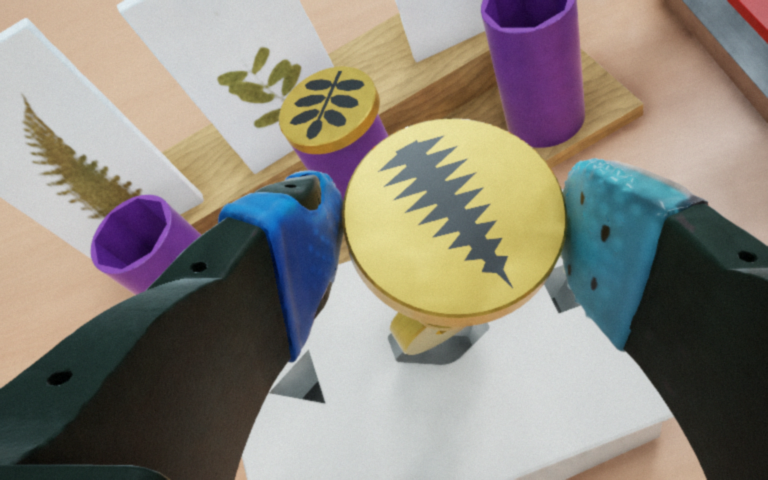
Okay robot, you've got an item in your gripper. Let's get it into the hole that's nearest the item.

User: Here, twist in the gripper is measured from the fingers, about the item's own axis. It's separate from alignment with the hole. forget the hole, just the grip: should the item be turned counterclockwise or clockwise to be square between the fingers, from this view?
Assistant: clockwise
